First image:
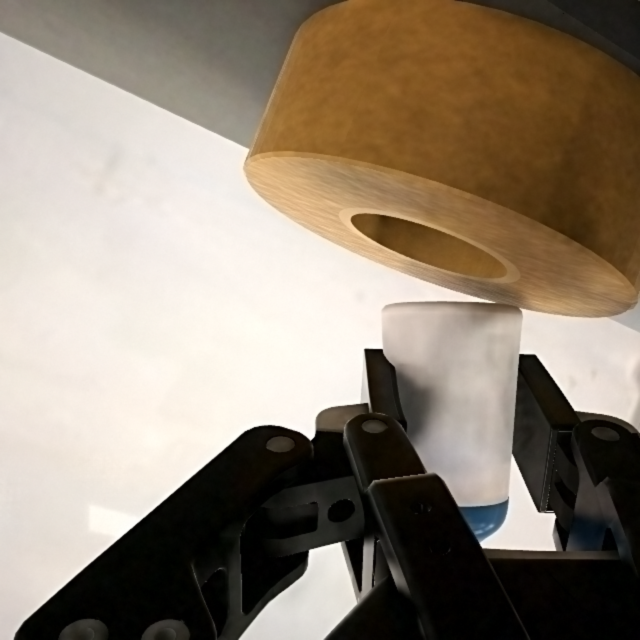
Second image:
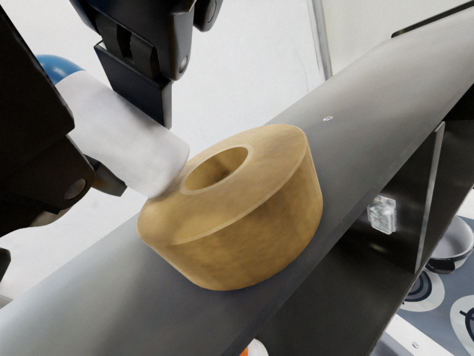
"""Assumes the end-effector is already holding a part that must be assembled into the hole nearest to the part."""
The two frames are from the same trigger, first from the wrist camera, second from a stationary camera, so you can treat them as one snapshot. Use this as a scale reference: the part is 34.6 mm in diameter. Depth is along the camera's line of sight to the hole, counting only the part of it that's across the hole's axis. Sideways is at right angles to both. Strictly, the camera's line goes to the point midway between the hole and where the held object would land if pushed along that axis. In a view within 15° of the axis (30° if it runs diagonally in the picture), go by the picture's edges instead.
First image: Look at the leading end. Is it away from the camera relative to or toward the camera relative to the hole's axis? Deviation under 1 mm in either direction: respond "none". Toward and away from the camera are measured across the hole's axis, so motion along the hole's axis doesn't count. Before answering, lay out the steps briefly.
The first image: leading end at [450, 305], hole at [427, 247]
The second image: leading end at [170, 170], hole at [215, 166]
Let g be the gap along the axis, d the offset away from the first image's camera, and s the offset to the right in the first image
s ≈ 9.7 mm
In the first image it looks 11.5 mm out along the axis: 0.98 g + 0.21 d - 0.01 s = 11.5
In the second image it looks -21.8 mm across the axis (right is positive): -0.62 d - 0.79 s = -21.8
Solving: g = 6.9 mm, d = 22.8 mm
Final answer: away

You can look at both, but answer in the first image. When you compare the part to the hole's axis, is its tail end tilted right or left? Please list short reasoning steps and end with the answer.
Leading end at [450, 305]
30 mm back along its center line: [448, 426]
If it were straight, that would be at [408, 418]
The difference has a component of 40.9 px right
At about 4.13 px/mm, that's 40.9 / 4.13 = 9.9 mm
Its tail end leans asin(9.9 / 30) = 19° that way, so its leading end points left
Final answer: right

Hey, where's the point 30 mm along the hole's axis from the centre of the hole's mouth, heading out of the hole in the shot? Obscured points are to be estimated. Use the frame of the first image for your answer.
[378, 377]

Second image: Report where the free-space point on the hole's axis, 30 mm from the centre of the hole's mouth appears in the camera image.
[179, 107]

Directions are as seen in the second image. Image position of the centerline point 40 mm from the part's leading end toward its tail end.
[80, 114]

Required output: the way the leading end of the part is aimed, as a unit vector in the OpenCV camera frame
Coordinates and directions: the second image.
[0.62, 0.52, 0.59]

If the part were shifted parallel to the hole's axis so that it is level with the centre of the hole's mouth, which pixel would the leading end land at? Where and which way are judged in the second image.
[177, 180]

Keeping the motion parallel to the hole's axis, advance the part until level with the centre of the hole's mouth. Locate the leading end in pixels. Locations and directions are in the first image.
[459, 280]
